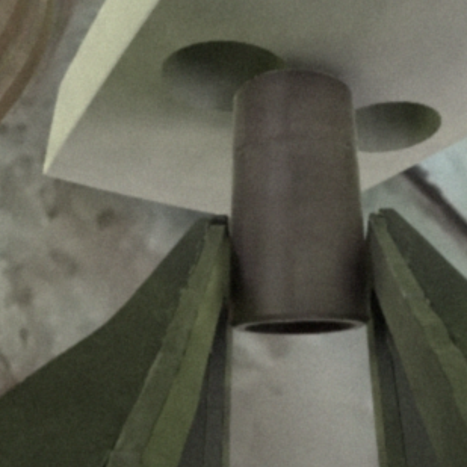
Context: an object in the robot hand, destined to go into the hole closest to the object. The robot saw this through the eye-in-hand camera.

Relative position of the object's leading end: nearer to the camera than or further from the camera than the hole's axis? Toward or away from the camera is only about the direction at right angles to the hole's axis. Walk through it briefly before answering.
Leading end at (293, 97), hole at (225, 79)
Gap along the axis ≈ 1.2 mm
Pushed straight in, it lands at (293, 91)
Its miss has a component of 12.1 px further from the camera
Scale that way ≈ 2.82 px/mm
Offset = 12.1 / 2.82 = 4.3 mm
=> further
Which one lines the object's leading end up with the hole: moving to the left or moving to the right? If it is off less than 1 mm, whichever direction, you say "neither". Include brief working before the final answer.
Leading end at (293, 97), hole at (225, 79)
Gap along the axis ≈ 1.2 mm
Pushed straight in, it lands at (293, 91)
Its miss has a component of 67.5 px to the right
Scale that way ≈ 5.41 px/mm
Offset = 67.5 / 5.41 = 12.5 mm
=> left
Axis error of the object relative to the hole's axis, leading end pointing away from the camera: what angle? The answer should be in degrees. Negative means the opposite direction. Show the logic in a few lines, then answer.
Leading end at (293, 97)
30 mm back along its center line: (297, 254)
If it were straight, that would be at (298, 254)
The difference has a component of 0.2 px nearer to the camera
At about 1.53 px/mm, that's 0.2 / 1.53 = 0.1 mm
Its rear end leans asin(0.1 / 30) = 0° that way
=> 0
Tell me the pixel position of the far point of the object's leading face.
(290, 125)
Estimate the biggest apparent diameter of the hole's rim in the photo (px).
133 px
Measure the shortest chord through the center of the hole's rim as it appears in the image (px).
71 px
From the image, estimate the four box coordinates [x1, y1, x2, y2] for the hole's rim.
[159, 40, 292, 111]
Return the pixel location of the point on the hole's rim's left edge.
(160, 78)
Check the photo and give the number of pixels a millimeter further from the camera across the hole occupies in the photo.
2.9
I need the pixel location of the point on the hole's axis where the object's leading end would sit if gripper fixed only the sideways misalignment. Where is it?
(225, 85)
